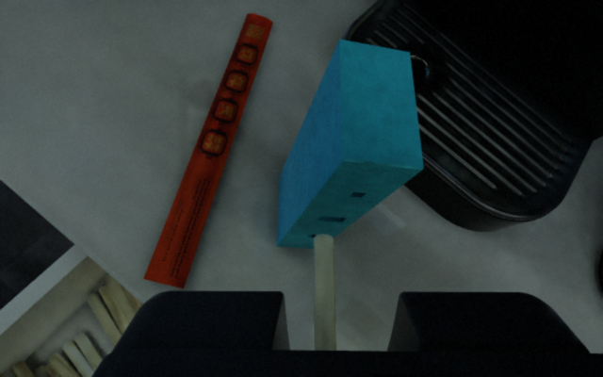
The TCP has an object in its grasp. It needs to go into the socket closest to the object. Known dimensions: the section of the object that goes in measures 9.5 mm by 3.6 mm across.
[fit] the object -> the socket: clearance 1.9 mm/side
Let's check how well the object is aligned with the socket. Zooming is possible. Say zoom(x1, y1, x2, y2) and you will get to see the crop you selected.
zoom(250, 180, 390, 320)
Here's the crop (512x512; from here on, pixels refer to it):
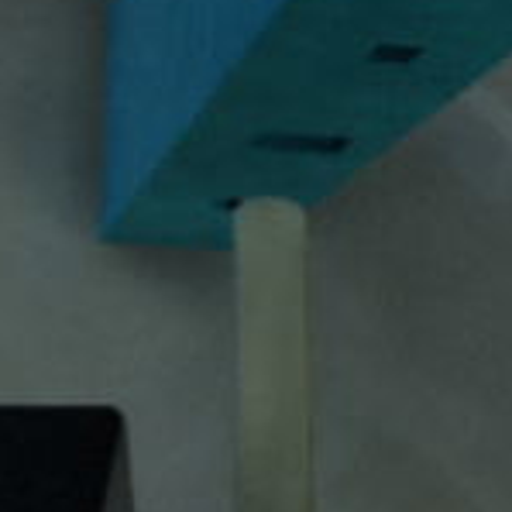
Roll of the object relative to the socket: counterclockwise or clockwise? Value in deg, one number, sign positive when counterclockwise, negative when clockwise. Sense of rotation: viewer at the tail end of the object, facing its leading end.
5.2
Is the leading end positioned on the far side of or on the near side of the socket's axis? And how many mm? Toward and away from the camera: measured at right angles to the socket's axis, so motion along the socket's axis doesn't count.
7 mm to the near side
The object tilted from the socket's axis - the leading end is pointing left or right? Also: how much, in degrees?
0.3° left
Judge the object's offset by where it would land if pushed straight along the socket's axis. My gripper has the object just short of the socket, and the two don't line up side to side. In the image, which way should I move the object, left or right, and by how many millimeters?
Right, 4 mm
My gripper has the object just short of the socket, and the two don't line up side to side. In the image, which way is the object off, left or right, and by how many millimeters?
Left, 4 mm
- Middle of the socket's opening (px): (298, 143)
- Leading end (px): (269, 199)
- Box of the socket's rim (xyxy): [248, 132, 349, 153]
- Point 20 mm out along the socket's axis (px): (300, 290)
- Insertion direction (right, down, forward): [0.01, -0.93, 0.37]
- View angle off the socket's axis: 73.3°
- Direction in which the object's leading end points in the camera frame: [0.01, -0.93, 0.37]
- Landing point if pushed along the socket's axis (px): (269, 128)
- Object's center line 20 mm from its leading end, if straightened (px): (270, 357)
